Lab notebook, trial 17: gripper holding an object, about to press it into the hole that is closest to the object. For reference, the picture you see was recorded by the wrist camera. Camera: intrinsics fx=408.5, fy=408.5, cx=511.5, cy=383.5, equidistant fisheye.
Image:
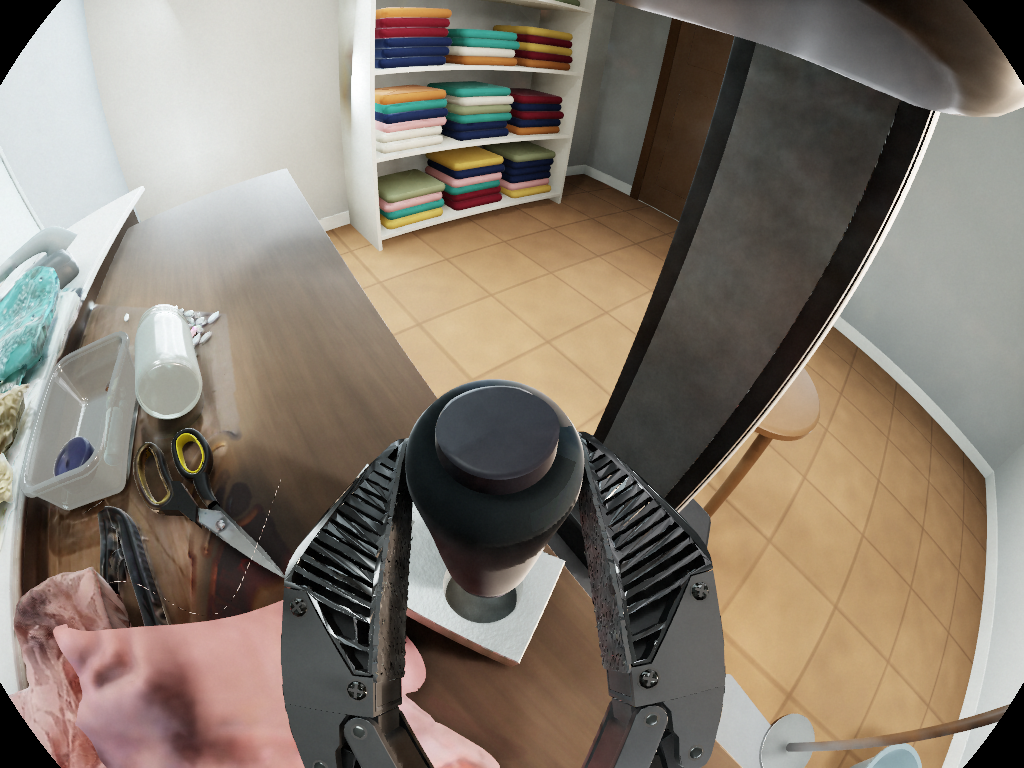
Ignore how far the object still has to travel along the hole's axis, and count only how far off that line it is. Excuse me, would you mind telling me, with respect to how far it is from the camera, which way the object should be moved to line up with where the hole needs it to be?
Nearer the camera
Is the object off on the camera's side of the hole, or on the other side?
the other side
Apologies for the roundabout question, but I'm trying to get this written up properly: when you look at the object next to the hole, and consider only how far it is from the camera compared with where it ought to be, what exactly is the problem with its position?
It's too far from the camera
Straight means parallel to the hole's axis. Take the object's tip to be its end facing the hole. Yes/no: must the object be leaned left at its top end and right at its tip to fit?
no
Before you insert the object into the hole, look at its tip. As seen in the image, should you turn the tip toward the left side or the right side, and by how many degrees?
The left side, 2 degrees
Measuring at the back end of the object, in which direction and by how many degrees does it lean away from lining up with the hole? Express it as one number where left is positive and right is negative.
+2°
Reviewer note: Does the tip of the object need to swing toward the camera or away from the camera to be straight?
The tip needs to swing 3° toward the camera.
